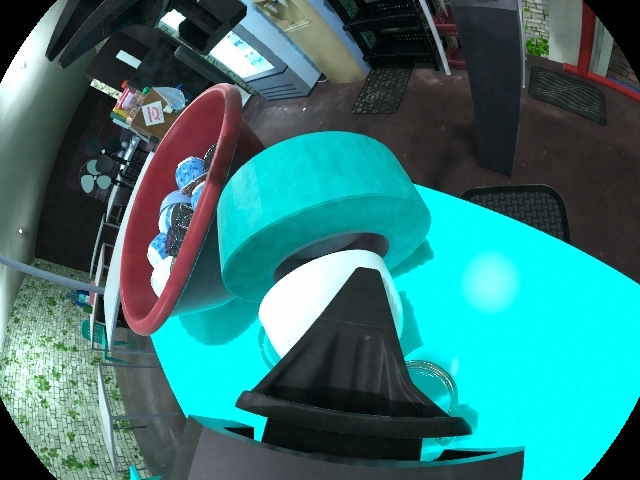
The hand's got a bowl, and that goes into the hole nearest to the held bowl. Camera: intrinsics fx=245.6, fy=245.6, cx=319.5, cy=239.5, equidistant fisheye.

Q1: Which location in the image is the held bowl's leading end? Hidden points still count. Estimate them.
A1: x=325, y=297
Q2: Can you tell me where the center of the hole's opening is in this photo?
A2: x=333, y=266
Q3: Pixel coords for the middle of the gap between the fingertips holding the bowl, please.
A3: x=355, y=307
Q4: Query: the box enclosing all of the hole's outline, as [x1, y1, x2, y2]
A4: [273, 232, 389, 290]
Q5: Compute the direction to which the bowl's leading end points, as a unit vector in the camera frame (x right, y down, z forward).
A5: [-0.38, -0.67, 0.64]
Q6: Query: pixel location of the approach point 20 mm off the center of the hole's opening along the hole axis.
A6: x=341, y=293
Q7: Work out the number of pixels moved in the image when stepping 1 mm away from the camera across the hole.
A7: 0.5
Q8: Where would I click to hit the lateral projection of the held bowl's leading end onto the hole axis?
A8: x=343, y=298
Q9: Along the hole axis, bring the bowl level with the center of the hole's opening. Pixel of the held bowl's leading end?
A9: x=315, y=263
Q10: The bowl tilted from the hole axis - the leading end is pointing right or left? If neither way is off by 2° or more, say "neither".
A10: left
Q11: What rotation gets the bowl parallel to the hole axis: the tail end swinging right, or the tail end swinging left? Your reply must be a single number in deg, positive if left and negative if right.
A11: 8.7
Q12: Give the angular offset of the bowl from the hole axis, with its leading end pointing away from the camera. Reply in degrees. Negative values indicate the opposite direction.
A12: 12.5
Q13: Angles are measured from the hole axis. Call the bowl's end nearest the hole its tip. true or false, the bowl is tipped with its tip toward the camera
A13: false
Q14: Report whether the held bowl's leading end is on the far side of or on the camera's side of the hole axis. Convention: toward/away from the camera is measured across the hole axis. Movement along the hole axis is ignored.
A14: camera's side
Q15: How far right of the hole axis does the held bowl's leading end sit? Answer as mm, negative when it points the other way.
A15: -10.8
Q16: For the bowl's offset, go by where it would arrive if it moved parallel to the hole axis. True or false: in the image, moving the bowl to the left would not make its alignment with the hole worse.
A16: False
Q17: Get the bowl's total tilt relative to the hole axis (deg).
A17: 15.2
